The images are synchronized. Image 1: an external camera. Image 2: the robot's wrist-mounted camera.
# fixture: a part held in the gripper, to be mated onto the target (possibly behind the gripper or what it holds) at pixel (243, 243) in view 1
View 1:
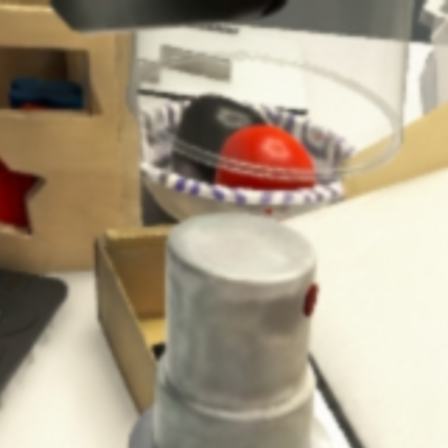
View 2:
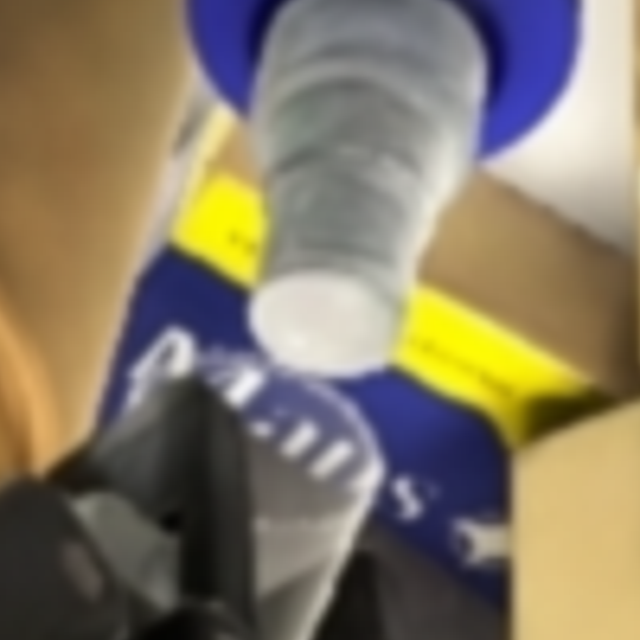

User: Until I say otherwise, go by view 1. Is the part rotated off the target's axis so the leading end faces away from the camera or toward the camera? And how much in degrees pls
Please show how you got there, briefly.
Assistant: If it were straight, the part would be seen about 71° from end-on
It's seen about 66° from end-on
Its tail end leans 71 - 66 = 5° toward the camera, so its leading end points away from the camera
Answer: Away, 5 degrees
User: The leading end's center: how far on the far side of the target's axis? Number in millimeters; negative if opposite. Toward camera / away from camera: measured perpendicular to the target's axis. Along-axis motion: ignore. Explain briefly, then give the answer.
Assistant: View 1: leading end at (269, 114), target at (243, 243)
View 2: leading end at (252, 442), target at (326, 325)
Let g be the gap along the axis, d the offset away from view 1's camera, and s the offset to the right in view 1
s ≈ 2.0 mm
In view 1 it looks 13.1 mm out along the axis: 0.9 g + 0.44 d = 13.1
In view 2 it looks -5.2 mm across the axis (right is positive): 0.99 d - 0.11 s = -5.2
Solving: g = 17.0 mm, d = -5.0 mm
Answer: -5.0
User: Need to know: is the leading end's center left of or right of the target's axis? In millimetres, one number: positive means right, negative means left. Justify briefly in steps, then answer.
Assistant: Leading end at (269, 114), target at (243, 243)
Gap along the axis ≈ 17.1 mm
Pushed straight on, it lands at (259, 265)
Its miss has a component of 17.6 px right
Scale that way ≈ 8.84 px/mm
Offset = 17.6 / 8.84 = 2.0 mm
Answer: 2.0
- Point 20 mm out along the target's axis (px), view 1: (252, 67)
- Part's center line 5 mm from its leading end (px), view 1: (273, 65)
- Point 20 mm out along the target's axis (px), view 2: (298, 465)
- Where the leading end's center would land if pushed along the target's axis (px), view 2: (278, 324)
